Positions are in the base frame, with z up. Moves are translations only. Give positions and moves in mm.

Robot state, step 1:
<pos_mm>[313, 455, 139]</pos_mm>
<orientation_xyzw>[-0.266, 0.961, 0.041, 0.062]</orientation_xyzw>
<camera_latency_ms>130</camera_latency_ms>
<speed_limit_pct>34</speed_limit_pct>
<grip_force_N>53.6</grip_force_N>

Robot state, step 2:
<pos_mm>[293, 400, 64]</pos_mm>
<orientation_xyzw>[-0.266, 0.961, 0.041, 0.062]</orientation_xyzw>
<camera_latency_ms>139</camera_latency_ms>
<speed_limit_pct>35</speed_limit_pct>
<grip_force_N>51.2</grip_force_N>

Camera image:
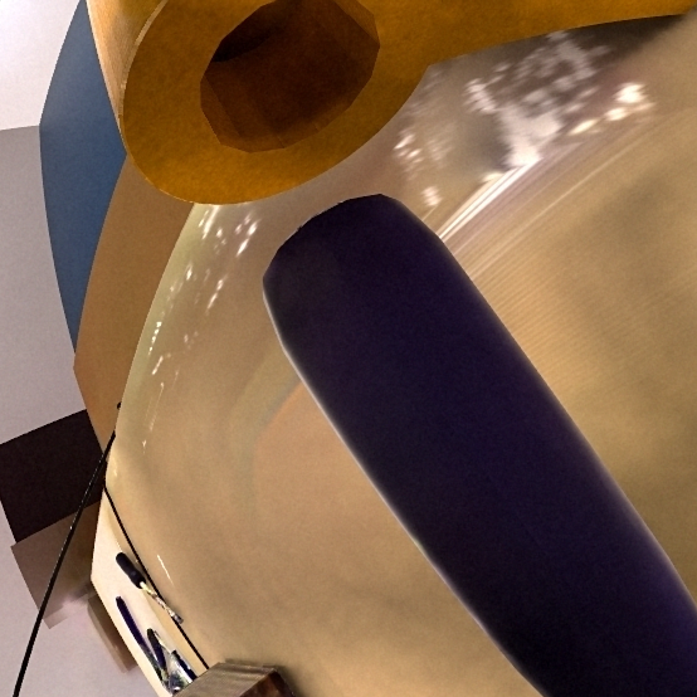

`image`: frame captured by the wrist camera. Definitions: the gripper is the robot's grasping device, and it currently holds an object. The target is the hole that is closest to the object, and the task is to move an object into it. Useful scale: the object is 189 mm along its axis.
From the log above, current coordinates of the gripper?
[293, 400, 64]
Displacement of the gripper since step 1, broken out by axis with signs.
[-20, -55, -75]
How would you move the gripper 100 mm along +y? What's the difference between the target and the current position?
[0, 100, 0]
